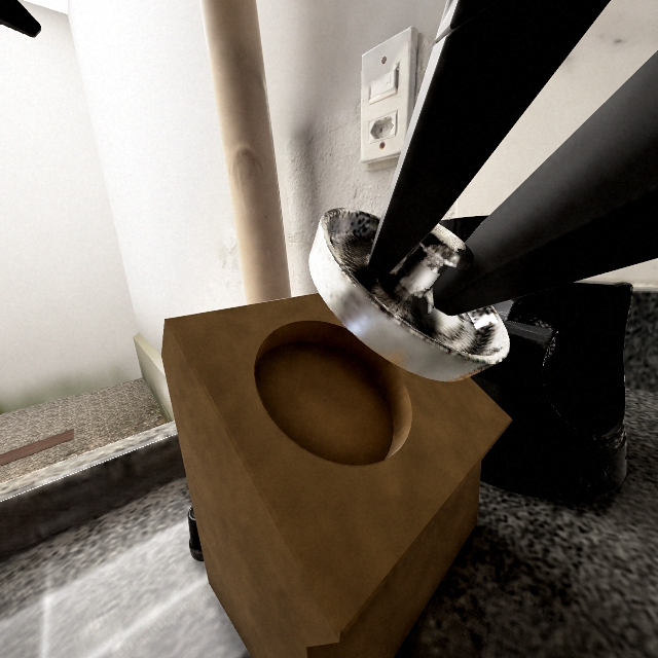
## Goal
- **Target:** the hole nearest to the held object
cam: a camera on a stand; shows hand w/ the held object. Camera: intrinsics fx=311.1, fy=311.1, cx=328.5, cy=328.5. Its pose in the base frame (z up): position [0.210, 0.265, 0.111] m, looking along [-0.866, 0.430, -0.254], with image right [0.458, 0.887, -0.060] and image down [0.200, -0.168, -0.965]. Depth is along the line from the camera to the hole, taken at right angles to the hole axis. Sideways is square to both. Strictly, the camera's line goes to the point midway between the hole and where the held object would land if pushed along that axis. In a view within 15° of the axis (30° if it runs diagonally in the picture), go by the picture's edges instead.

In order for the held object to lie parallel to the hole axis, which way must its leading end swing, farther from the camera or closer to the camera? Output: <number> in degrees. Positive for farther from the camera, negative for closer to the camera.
2.9

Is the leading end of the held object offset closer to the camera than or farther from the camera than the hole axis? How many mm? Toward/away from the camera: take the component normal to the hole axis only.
0 mm

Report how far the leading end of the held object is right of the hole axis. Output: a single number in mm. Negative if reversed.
0

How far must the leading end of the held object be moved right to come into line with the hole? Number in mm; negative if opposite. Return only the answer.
0

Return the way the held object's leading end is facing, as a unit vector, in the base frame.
[-0.59, -0.28, -0.76]

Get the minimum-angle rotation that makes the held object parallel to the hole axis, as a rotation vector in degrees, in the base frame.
[4, -2, -3]

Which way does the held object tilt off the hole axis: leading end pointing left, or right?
Left

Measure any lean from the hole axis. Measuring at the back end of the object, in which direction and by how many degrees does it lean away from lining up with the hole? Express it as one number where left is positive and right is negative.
-4.2°
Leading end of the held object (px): (395, 301)
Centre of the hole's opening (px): (338, 380)
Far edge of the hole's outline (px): (367, 339)
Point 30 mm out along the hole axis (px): (394, 300)

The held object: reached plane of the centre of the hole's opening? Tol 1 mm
No
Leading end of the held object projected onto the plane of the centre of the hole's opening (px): (339, 381)
